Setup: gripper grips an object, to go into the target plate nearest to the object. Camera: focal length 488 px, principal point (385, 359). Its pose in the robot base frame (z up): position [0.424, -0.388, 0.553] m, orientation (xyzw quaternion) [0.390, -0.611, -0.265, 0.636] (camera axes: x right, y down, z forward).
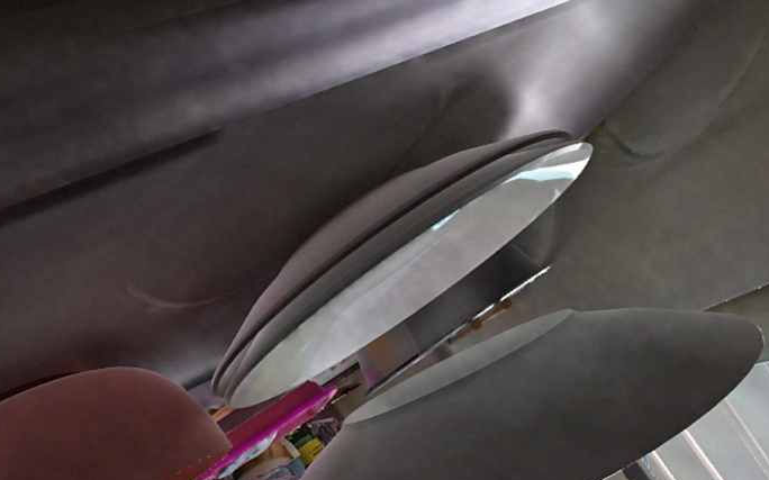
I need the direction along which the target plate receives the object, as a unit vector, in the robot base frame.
[0.00, 0.00, -1.00]
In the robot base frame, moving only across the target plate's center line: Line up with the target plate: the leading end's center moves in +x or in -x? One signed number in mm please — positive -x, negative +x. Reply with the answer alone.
33.0
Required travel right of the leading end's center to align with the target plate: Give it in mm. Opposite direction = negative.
0.6
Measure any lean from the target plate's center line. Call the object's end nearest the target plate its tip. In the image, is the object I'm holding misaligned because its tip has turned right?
Yes
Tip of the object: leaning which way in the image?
Right
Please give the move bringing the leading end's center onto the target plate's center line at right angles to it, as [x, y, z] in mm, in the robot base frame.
[-33.0, -10.1, 0.0]
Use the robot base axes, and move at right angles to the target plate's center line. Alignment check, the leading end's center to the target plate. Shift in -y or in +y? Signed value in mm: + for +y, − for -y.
-10.1
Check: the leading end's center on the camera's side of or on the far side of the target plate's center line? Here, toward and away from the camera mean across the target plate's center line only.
camera's side
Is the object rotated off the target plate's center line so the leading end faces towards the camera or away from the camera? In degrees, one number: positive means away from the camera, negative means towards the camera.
-3
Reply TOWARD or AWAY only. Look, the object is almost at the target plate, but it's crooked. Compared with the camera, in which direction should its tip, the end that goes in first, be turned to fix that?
AWAY
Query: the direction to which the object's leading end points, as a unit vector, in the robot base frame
[0.09, -0.12, -0.99]
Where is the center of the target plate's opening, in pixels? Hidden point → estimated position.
(404, 295)
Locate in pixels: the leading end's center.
(453, 365)
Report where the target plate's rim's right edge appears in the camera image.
(569, 177)
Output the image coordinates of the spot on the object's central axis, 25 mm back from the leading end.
(479, 418)
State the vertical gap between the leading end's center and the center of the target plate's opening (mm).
41.1 mm
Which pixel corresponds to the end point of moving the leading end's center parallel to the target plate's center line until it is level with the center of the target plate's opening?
(397, 286)
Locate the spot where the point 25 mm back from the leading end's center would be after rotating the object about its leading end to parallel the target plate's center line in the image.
(487, 414)
